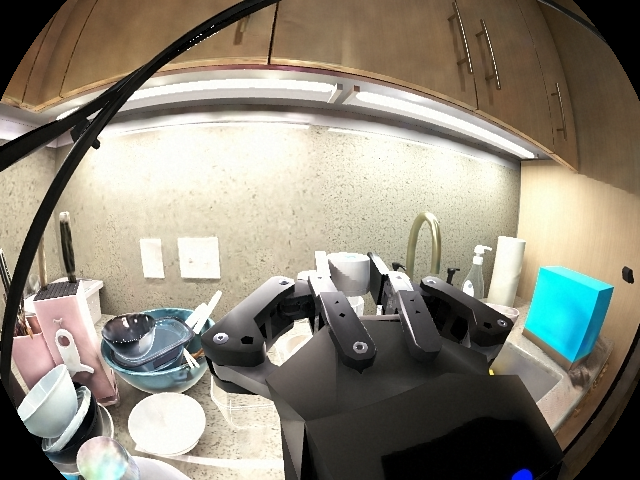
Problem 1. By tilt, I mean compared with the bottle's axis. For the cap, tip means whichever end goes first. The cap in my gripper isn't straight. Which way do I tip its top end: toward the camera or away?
Toward the camera.
